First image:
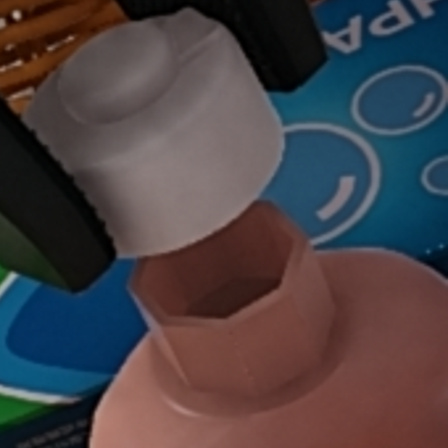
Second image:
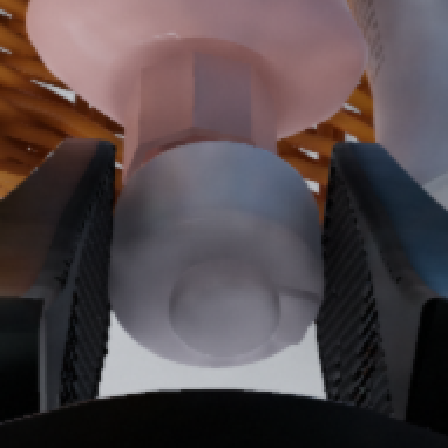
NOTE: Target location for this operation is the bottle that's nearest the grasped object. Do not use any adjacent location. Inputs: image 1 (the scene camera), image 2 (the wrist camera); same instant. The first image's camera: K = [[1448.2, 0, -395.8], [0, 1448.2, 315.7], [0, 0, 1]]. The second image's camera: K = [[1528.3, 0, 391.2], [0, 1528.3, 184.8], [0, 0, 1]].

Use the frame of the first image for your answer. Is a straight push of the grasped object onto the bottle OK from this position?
Not yet. Swing the grasped object's tail end 5.6° to the right and 8.5° nearer to the camera, pivoting on its leading end. Shift the grasped object 5 mm nearer to the camera. Then guide it straight on.
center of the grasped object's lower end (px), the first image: [174, 180]
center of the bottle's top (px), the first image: [214, 262]
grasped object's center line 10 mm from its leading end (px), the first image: [135, 118]
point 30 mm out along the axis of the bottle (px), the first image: [134, 85]
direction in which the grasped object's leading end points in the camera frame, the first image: [0.61, 0.65, 0.46]
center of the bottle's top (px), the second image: [199, 178]
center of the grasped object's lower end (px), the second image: [217, 217]
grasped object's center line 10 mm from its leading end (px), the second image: [216, 271]
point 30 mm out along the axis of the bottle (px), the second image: [198, 370]
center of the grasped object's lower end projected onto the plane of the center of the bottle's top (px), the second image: [217, 156]
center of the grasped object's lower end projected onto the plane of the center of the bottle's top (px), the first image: [199, 235]
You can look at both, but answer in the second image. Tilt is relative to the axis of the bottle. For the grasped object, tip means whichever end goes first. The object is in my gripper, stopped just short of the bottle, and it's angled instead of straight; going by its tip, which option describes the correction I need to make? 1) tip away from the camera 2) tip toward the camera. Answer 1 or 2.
2
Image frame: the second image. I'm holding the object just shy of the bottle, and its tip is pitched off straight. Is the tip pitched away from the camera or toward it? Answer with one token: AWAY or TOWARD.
AWAY
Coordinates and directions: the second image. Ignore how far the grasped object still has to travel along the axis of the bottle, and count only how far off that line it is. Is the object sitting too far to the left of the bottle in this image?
No
